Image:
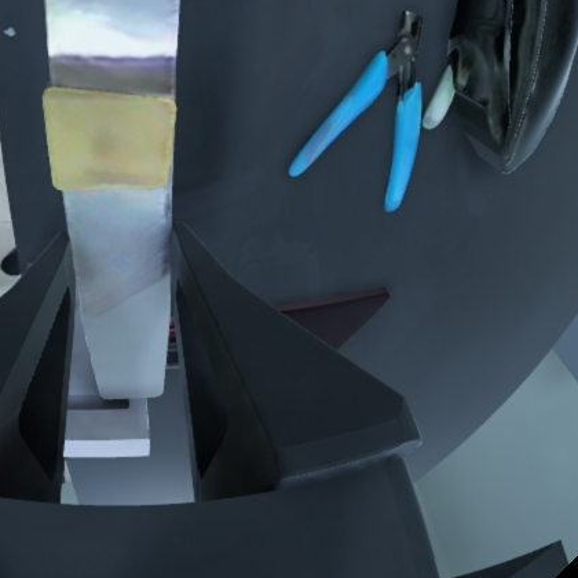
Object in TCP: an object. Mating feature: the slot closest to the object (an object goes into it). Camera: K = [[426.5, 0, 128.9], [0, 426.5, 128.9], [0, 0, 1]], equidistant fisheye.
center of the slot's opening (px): (93, 402)
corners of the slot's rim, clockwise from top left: (59, 394), (128, 394), (129, 408), (58, 409)
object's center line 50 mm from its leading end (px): (127, 326)
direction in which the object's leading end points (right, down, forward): [0.02, 0.89, 0.46]
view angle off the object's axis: 26.7°
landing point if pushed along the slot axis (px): (130, 397)
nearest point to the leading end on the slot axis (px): (93, 399)
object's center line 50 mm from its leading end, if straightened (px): (127, 319)
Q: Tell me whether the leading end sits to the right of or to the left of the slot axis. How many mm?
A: right, 15 mm
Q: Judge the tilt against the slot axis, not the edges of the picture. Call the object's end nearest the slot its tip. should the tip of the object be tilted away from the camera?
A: no
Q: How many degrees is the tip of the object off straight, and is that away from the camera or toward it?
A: 3.0°, away from the camera
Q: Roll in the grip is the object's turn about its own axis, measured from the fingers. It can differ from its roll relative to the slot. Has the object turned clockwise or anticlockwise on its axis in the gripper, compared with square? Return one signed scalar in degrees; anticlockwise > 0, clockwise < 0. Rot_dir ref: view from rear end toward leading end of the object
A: 0.4
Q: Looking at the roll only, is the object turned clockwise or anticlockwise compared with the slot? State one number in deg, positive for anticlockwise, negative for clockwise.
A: -1.1
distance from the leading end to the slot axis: 15 mm
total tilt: 3.1°
